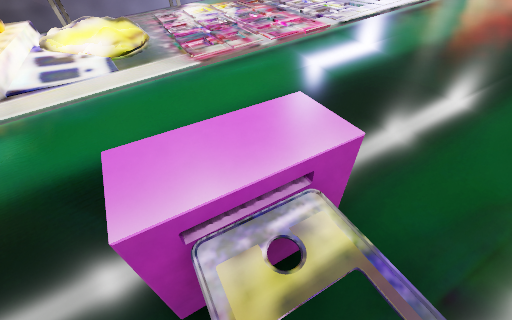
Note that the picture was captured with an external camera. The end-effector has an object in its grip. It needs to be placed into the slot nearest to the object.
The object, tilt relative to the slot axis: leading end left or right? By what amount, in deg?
Right, 1°
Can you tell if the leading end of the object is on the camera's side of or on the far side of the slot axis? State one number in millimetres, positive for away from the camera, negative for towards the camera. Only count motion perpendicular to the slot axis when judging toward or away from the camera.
+4.6
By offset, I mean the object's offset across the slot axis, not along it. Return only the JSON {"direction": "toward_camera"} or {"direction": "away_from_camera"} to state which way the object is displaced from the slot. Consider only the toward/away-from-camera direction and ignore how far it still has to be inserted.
{"direction": "away_from_camera"}
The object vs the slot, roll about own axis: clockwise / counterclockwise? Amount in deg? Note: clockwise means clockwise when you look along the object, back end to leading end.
Clockwise, 1°
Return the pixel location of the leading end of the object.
(258,215)
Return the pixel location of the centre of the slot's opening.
(254,205)
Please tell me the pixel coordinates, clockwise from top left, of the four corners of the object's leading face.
(190,241), (312,185), (310,195), (194,251)
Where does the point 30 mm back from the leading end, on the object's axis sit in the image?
(309,295)
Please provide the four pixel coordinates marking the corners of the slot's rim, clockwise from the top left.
(177,233), (314,170), (311,183), (183,245)
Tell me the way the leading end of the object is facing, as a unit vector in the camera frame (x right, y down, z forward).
[-0.48, -0.58, 0.66]
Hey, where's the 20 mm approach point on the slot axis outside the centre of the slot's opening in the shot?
(286,252)
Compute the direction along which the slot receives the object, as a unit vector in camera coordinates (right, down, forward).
[-0.49, -0.59, 0.65]
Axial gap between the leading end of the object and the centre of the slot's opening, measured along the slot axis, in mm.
1.8 mm
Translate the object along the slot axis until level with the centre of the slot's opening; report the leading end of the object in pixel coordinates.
(255,212)
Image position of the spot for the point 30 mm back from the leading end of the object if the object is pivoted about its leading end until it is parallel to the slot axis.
(310,295)
